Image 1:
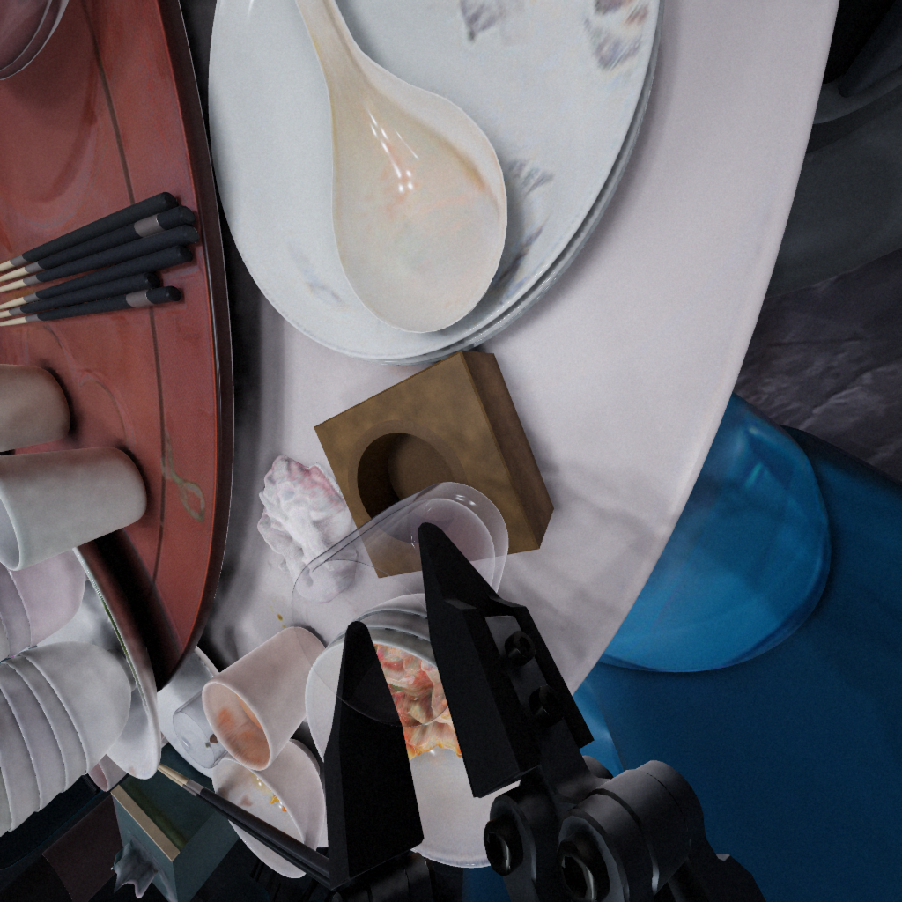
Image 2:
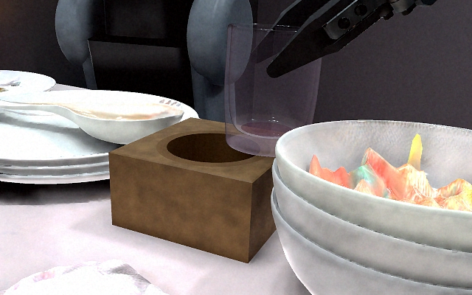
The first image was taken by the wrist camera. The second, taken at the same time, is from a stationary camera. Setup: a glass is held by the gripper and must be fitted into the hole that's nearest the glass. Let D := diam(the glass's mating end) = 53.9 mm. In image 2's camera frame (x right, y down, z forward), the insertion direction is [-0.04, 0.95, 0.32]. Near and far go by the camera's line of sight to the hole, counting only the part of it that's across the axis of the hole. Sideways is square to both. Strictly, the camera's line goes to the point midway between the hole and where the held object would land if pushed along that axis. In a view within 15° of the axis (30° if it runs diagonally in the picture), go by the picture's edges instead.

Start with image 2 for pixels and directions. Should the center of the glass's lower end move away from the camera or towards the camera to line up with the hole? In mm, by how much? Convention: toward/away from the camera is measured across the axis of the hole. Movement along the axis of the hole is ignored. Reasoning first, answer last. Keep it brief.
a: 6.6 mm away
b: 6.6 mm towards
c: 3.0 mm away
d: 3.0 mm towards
Image 2: leading end at (265, 144), hole at (213, 146)
Image 1: leading end at (456, 532), hole at (404, 489)
Let g be the gap along the axis, d the offset away from image 2's camera, and s the offset to the right in image 2
s ≈ 31.2 mm
In image 2 it looks 2.2 mm out along the axis: 0.95 g + 0.31 d - 0.02 s = 2.2
In image 1 it looks -10.2 mm out along the axis: 0.61 g - 0.77 d - 0.18 s = -10.2
Solving: g = 0.8 mm, d = 6.6 mm
Answer: b

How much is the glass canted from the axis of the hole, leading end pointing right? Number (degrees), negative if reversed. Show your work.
Leading end at (265, 144)
50 mm back along its center line: (273, 61)
If it were straight, that would be at (271, 61)
The difference has a component of 2.2 px right
At about 1.74 px/mm, that's 2.2 / 1.74 = 1.3 mm
Its back end leans asin(1.3 / 50) = 1° that way, so its leading end points left
Answer: -1
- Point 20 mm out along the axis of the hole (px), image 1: (379, 505)
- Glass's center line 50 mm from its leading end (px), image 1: (400, 601)
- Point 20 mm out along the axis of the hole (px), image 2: (214, 113)
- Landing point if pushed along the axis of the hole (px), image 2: (265, 145)
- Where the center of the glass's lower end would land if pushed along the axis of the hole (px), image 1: (456, 531)

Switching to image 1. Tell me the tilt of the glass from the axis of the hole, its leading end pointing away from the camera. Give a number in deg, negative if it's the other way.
1
